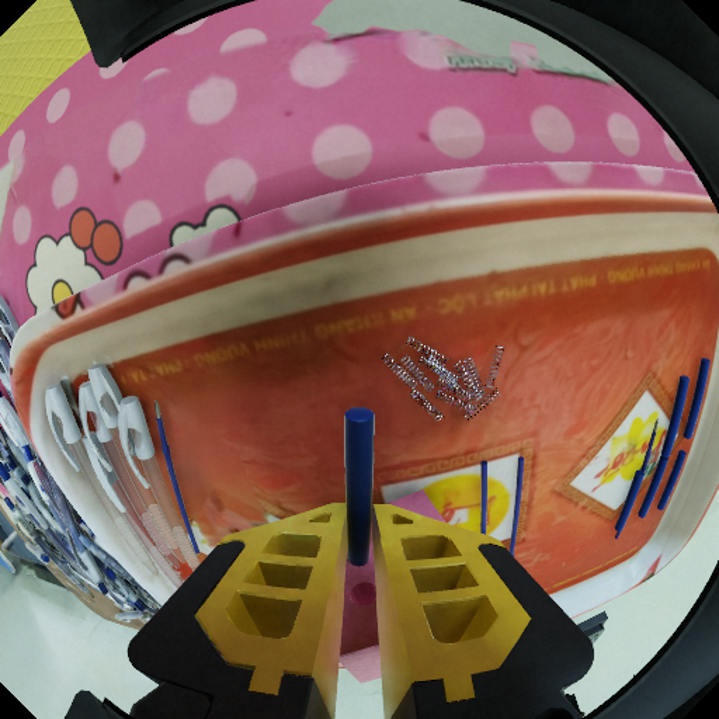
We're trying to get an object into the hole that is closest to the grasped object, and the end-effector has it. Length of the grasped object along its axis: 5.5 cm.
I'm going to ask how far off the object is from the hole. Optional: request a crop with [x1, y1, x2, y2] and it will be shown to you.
[280, 490, 430, 640]
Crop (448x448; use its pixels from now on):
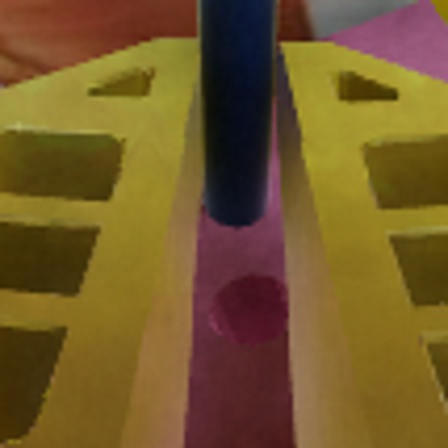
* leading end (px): (236, 204)
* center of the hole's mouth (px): (252, 309)
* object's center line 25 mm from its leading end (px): (237, 51)
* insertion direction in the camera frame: [0.20, 0.92, 0.35]
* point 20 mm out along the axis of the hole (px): (215, 225)
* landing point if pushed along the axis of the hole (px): (273, 296)

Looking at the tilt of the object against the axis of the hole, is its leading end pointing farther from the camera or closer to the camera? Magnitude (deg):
farther, 4°

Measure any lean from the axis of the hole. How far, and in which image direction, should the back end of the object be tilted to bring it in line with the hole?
11° to the left
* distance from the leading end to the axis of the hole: 3.0 mm
